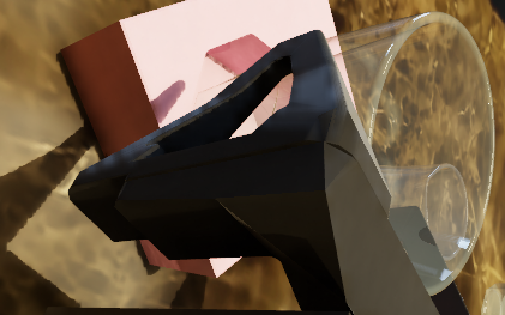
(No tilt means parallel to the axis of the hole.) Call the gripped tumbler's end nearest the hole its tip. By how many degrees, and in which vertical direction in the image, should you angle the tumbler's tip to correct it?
4° down

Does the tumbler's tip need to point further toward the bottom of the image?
Yes

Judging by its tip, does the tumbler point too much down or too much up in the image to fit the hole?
up

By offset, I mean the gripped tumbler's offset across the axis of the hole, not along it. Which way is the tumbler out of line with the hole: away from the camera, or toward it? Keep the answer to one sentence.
It is out of line toward the camera.

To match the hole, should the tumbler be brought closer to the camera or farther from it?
Farther

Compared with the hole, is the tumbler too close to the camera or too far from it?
Too close

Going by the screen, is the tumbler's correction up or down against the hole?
The correction is up on the screen.

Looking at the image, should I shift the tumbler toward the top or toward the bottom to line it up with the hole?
Shift it toward the top of the image.

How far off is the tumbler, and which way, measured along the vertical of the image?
12.1 mm toward the bottom
